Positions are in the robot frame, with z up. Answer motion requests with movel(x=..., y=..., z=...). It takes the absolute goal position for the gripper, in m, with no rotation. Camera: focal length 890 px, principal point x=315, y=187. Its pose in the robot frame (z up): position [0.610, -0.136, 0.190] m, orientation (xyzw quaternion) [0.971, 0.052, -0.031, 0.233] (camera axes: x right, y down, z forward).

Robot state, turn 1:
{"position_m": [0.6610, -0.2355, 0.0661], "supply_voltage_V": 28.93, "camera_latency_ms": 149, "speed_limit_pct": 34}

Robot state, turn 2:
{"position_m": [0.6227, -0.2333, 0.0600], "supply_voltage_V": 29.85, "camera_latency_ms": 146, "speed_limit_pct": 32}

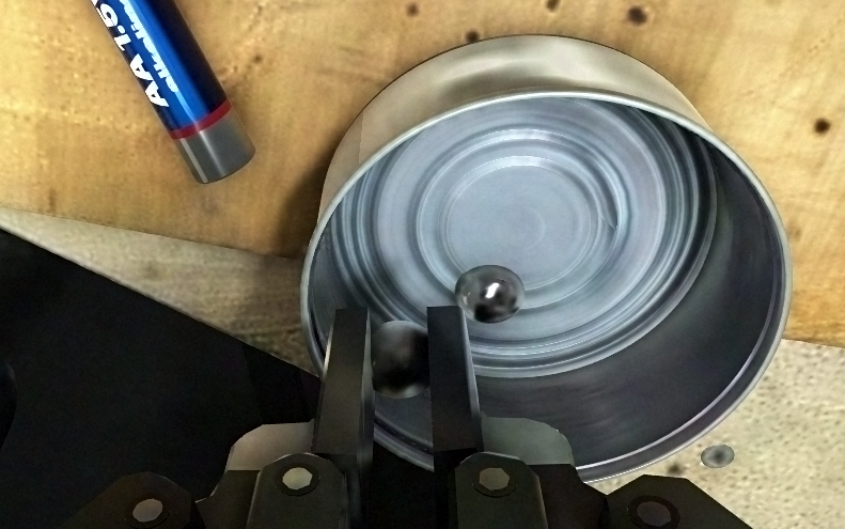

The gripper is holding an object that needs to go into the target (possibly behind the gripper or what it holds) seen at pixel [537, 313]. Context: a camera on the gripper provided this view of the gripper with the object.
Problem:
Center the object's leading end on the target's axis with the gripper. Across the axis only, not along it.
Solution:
movel(x=0.6465, y=-0.2242, z=0.0600)
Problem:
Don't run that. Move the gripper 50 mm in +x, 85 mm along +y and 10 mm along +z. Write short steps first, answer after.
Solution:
Now at [0.6227, -0.2333, 0.0600]
Move by [0.0500, 0.0850, 0.0100]
x: 0.6227 + 0.0500 = 0.6727
y: -0.2333 + 0.0850 = -0.1483
z: 0.0600 + 0.0100 = 0.0700
Answer: movel(x=0.6727, y=-0.1483, z=0.0700)
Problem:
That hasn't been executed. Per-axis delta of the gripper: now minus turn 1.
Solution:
[-0.0383, 0.0022, -0.0061]
